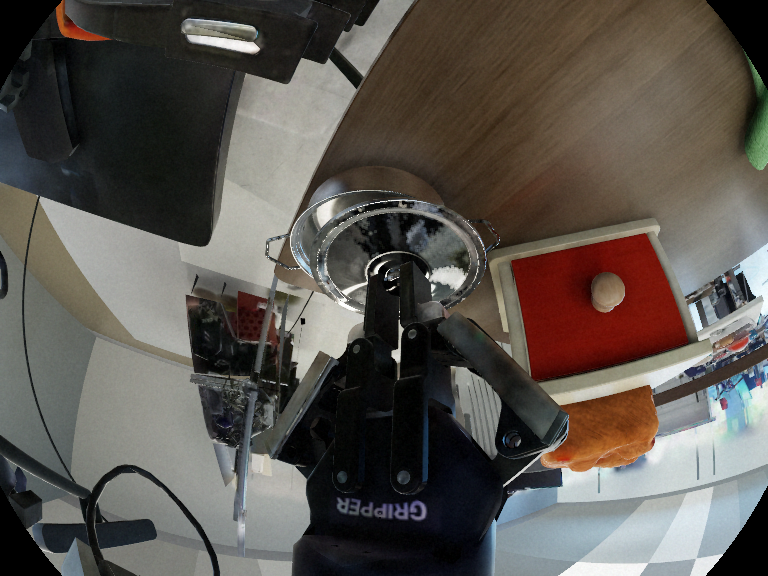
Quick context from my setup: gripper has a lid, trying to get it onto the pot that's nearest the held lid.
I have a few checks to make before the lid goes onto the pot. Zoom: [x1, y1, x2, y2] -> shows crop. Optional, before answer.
[210, 40, 650, 480]
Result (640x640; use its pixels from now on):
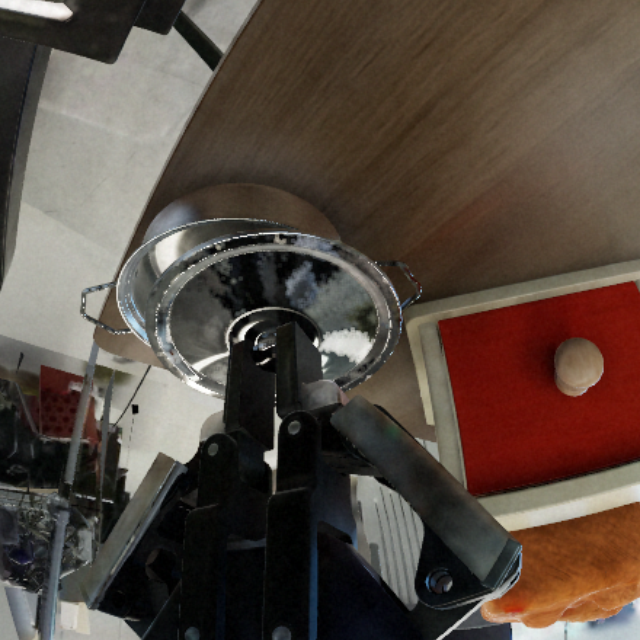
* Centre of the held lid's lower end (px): [273, 333]
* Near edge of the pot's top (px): [237, 217]
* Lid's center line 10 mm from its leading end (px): [273, 354]
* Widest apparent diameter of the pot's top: 248 px
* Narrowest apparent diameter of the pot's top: 154 px
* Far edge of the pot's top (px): [240, 374]
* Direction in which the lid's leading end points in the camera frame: [0.03, -0.79, 0.61]
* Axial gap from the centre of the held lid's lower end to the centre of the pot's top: 9.9 mm
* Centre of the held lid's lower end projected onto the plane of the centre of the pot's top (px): [273, 312]

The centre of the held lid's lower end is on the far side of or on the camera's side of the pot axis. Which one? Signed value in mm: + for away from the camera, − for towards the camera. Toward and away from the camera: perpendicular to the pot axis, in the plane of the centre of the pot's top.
-1.3

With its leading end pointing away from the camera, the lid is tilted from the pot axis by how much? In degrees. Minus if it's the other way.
7
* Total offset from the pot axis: 13.6 mm
